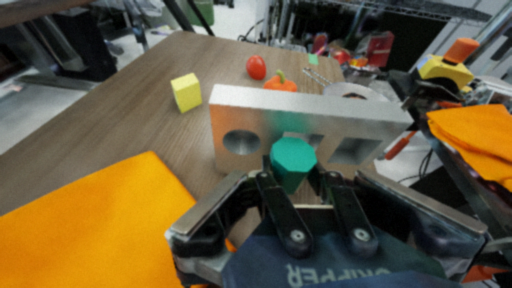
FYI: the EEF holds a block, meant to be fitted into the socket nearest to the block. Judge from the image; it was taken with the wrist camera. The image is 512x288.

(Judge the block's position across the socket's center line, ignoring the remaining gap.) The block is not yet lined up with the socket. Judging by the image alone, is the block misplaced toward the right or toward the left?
Toward the left
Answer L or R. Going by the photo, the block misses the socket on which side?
L
